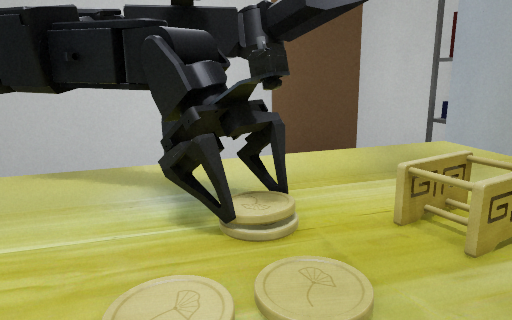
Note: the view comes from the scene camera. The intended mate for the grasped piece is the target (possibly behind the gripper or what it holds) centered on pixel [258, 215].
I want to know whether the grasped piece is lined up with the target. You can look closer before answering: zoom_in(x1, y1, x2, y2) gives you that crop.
zoom_in(170, 140, 340, 310)
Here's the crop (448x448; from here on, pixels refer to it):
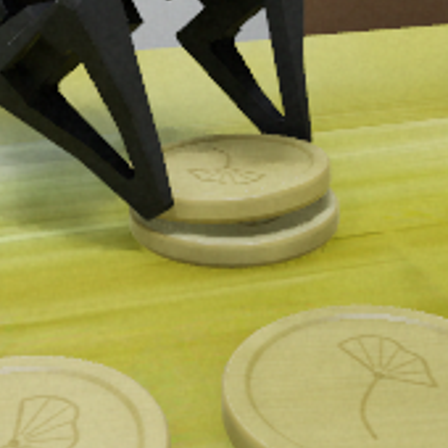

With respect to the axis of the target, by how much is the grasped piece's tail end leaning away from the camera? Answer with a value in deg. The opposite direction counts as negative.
2

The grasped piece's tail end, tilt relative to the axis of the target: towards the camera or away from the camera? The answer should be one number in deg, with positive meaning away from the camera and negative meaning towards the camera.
2

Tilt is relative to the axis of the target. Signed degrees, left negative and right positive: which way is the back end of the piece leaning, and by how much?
-2°

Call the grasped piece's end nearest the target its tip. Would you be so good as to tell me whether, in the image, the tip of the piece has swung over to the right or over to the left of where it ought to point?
It has swung 2° over to the right.

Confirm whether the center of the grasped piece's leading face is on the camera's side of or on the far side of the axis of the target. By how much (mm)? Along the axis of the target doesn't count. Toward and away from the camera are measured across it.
Can't tell exactly from this view: probably between 2 mm to the far side and 13 mm to the far side. I'd look again from closer, or from another side.

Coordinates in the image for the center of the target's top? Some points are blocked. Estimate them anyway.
[233, 199]

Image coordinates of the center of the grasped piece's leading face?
[227, 186]

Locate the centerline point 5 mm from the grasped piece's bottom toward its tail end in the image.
[226, 173]

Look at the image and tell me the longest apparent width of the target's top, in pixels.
209

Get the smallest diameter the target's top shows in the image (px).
82

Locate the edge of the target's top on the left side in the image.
[128, 201]

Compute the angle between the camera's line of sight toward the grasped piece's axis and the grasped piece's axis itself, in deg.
70

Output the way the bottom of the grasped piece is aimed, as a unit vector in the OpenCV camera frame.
[0.06, 0.98, 0.20]

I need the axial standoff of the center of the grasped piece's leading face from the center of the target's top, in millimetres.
3

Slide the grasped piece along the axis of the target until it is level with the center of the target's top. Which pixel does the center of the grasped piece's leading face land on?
[227, 194]

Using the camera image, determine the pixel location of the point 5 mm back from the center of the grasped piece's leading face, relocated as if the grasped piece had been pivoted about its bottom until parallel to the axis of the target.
[227, 173]

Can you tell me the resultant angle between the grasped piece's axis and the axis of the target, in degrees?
3
